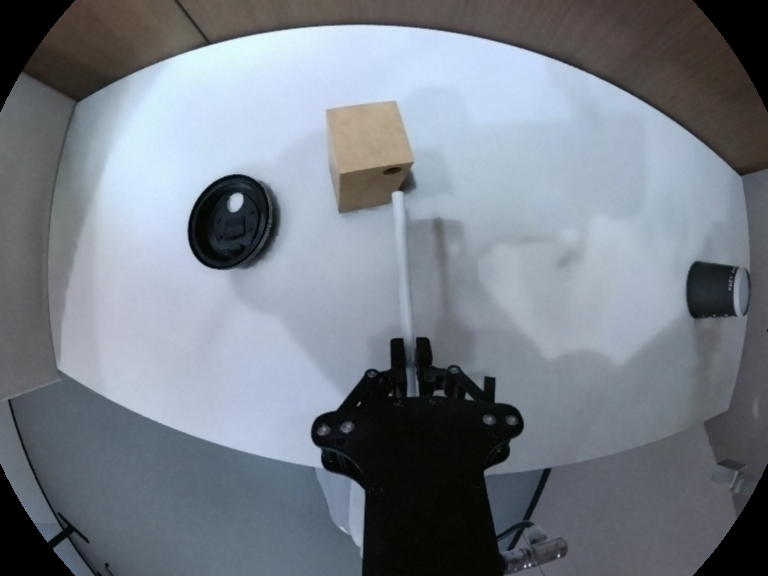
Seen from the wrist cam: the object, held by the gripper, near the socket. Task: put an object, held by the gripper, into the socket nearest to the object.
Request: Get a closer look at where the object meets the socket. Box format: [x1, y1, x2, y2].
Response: [350, 120, 450, 220]
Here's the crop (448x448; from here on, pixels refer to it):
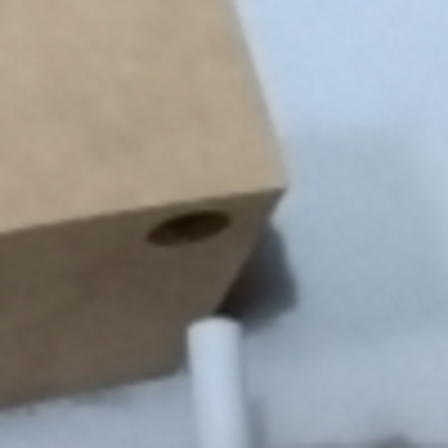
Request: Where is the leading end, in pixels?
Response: (214, 329)
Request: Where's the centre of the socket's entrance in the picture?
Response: (189, 228)
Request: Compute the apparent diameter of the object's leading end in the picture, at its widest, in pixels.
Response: 54 px
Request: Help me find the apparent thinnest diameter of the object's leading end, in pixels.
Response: 19 px
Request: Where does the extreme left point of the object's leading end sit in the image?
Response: (187, 331)
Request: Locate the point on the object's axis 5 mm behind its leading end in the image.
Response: (216, 362)
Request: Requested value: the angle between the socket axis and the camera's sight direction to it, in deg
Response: 69 degrees
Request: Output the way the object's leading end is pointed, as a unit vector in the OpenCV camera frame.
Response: [-0.06, -1.00, 0.04]
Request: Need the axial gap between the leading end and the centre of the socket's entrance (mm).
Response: 13.4 mm
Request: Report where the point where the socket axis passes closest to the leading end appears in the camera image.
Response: (212, 316)
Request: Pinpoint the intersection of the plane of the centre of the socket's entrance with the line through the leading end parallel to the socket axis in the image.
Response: (191, 244)
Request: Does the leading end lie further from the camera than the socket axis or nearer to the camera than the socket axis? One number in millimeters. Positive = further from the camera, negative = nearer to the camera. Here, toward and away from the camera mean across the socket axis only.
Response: 6.5
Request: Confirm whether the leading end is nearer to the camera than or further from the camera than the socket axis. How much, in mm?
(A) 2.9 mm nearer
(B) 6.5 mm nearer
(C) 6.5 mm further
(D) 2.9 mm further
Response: C
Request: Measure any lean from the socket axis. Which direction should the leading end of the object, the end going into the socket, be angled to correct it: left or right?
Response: left
